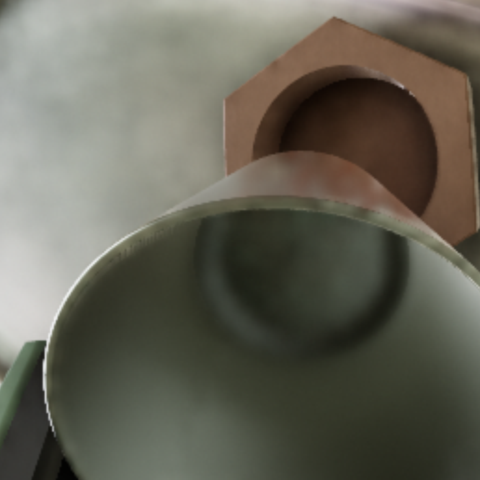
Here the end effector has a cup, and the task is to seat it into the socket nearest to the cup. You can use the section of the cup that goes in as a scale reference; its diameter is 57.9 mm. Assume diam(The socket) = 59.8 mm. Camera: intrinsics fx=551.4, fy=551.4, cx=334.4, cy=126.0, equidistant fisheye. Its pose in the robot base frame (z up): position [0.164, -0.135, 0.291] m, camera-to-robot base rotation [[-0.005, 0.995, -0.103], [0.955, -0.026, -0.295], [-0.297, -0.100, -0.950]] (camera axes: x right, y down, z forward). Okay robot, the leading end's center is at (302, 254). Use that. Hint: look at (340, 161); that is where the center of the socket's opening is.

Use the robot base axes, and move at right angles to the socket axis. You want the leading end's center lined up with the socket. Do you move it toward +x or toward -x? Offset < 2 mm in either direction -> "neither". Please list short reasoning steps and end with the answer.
Move toward the bottom of the picture ≈ -24.8 mm, along [0.99, 0.12, 0.00]
Move further from the camera ≈ -4.1 mm, along [0.12, -0.99, 0.00]
x: -24.8 × 0.99 + -4.1 × 0.12 = -25.0 mm
Final answer: -x
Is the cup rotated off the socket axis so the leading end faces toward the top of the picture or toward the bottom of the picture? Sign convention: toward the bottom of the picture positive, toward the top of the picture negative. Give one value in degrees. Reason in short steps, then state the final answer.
Leading end at (302, 254)
50 mm back along its center line: (292, 352)
If it were straight, that would be at (200, 286)
The difference has a component of 71.0 px toward the bottom of the picture
At about 5.63 px/mm, that's 71.0 / 5.63 = 12.6 mm
Its back end leans asin(12.6 / 50) = 15° that way, so its leading end points toward the top of the picture
Final answer: -15
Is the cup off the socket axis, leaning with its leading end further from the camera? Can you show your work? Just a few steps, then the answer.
Leading end at (302, 254)
50 mm back along its center line: (292, 352)
If it were straight, that would be at (200, 286)
The difference has a component of 73.5 px nearer to the camera
At about 5.17 px/mm, that's 73.5 / 5.17 = 14.2 mm
Its back end leans asin(14.2 / 50) = 16° that way, so its leading end points further from the camera
Final answer: Yes
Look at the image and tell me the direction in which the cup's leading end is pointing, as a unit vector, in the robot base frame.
[-0.22, -0.31, -0.92]
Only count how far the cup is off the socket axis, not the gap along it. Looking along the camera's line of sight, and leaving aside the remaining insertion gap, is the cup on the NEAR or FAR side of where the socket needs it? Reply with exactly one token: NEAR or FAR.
FAR
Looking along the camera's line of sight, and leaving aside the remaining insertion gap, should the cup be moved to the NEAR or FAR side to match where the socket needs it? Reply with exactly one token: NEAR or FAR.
NEAR
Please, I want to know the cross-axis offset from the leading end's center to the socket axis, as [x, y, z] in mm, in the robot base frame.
[-25.1, 1.2, 0.0]
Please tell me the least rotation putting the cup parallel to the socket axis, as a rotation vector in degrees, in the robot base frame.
[18, -13, 0]
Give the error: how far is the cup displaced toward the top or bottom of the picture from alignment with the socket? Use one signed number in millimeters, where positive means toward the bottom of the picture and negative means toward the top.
+24.8 mm
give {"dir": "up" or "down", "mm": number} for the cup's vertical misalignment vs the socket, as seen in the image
{"dir": "down", "mm": 24.8}
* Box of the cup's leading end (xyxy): [198, 150, 407, 346]
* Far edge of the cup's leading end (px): (201, 270)
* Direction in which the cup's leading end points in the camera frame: [-0.02, -0.12, 0.99]
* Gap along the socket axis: 29.2 mm
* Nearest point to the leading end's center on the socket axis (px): (307, 156)
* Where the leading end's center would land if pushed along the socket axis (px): (335, 243)
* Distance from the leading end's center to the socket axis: 25.2 mm
